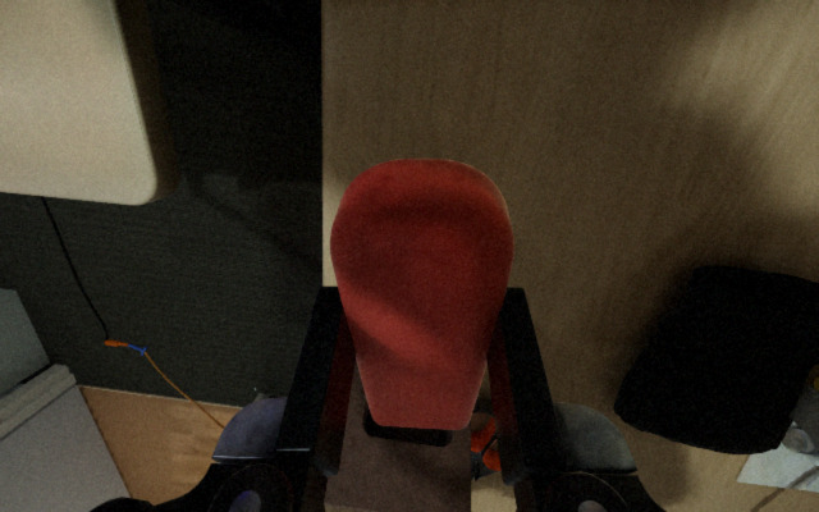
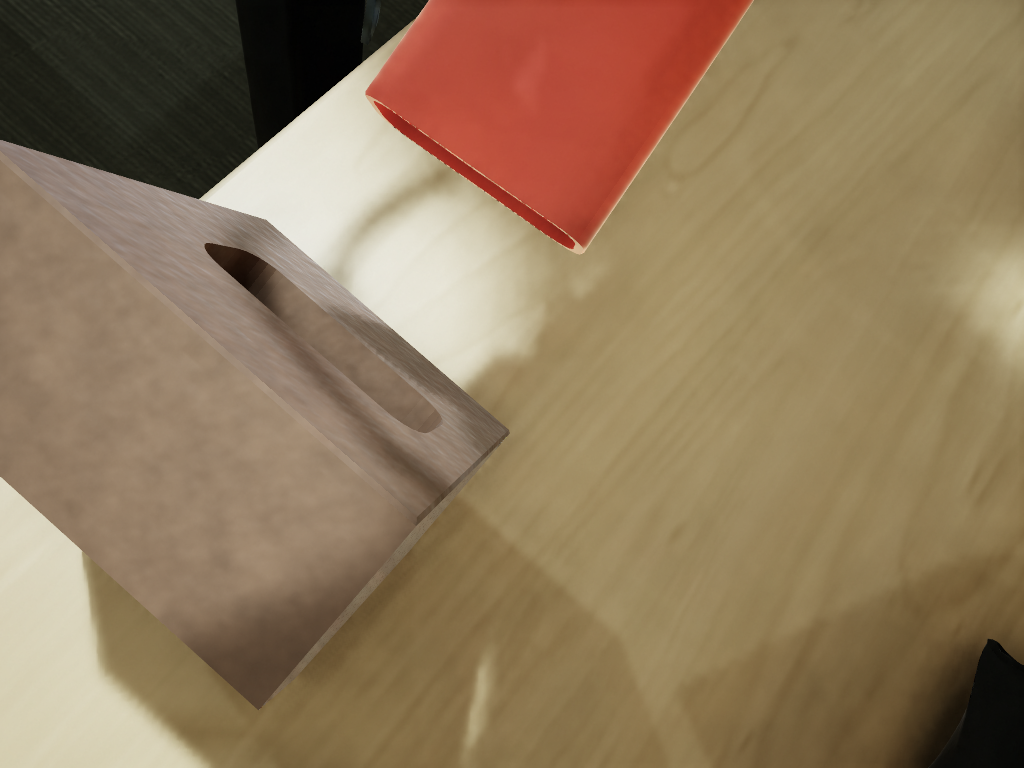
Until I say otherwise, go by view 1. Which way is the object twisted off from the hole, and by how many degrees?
Counterclockwise, 4°

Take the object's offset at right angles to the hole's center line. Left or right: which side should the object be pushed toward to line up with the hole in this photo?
left

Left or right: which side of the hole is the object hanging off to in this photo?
right

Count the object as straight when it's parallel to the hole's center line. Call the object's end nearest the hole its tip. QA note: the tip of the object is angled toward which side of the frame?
Right

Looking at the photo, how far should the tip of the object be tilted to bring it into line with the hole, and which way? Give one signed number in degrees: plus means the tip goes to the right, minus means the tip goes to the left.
-5°

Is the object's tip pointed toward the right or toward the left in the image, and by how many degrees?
Toward the right, 5°

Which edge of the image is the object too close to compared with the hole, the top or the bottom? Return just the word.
bottom

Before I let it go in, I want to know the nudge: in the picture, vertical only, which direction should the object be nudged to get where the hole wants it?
Up

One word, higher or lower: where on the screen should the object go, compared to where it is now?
higher

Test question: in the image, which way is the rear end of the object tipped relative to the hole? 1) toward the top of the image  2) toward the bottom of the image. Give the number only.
1
